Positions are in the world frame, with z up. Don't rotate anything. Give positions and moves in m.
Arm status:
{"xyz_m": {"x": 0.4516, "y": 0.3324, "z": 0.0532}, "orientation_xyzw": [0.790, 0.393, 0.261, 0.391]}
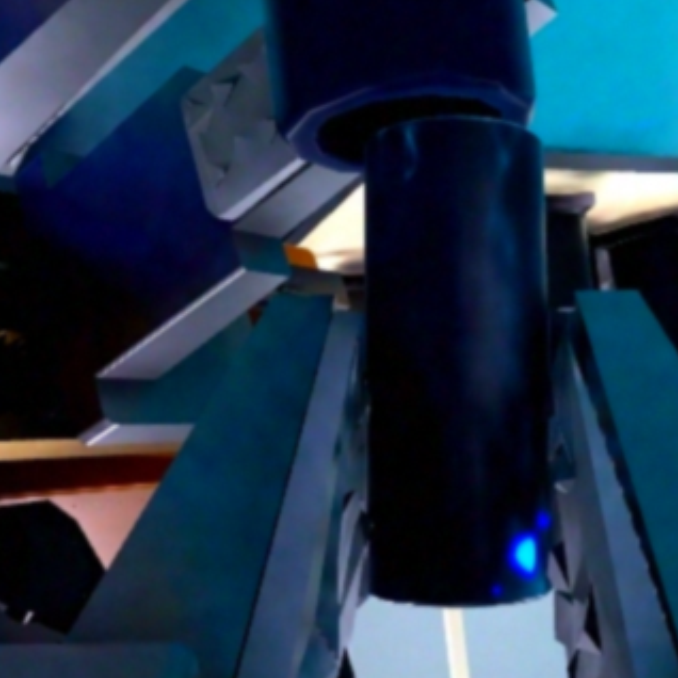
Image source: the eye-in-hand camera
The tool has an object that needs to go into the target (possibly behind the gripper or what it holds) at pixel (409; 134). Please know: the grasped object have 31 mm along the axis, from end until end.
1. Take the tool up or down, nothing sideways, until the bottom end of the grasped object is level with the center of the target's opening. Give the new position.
{"x": 0.4516, "y": 0.3324, "z": 0.0510}
